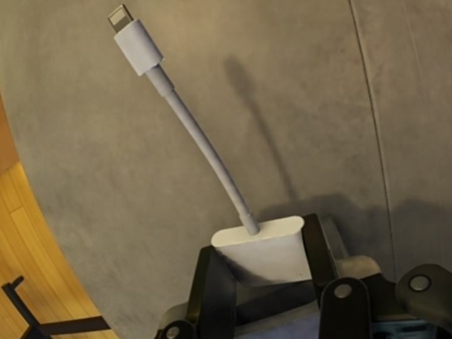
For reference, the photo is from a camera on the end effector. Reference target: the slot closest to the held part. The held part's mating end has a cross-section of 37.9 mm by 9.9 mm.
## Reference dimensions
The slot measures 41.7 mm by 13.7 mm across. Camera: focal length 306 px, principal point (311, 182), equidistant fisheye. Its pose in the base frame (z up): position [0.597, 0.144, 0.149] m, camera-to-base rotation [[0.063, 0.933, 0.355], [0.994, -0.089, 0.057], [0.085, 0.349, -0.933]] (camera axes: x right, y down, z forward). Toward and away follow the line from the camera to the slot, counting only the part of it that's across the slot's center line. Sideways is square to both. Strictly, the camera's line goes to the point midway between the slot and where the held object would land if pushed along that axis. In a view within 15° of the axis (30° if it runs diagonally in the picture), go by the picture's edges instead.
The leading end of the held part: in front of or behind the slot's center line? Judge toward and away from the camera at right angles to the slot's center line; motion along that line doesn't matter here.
behind
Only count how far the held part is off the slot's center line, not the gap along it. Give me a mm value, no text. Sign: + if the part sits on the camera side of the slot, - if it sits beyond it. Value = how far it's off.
-7.2
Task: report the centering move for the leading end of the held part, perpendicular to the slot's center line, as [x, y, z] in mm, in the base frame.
[2.0, -5.6, 10.1]
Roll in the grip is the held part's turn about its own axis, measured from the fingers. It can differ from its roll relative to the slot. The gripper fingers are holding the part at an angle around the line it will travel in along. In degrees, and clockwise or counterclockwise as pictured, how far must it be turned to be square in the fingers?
11 degrees, counterclockwise
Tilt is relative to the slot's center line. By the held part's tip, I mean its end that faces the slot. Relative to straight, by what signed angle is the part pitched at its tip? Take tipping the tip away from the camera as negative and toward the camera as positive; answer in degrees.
-15°
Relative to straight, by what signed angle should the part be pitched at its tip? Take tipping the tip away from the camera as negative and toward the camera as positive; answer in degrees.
+15°
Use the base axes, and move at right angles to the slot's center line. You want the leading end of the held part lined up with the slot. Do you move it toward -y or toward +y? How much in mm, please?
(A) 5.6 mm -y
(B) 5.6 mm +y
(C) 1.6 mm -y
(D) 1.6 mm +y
A
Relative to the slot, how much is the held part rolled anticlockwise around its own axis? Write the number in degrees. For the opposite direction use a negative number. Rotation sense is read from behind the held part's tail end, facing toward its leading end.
-11
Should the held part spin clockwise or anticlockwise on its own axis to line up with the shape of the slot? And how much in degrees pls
anticlockwise, 11 degrees
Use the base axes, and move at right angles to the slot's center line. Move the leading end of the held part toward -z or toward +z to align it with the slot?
+z
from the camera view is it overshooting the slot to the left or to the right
to the right
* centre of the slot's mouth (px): (272, 304)
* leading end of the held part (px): (279, 276)
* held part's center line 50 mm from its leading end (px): (226, 184)
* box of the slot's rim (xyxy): [229, 280, 319, 327]
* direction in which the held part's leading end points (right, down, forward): [0.28, 0.78, 0.57]
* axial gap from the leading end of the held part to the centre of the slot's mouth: 4.9 mm
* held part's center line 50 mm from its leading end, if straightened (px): (219, 174)
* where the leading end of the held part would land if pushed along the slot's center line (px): (284, 284)
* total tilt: 15 degrees
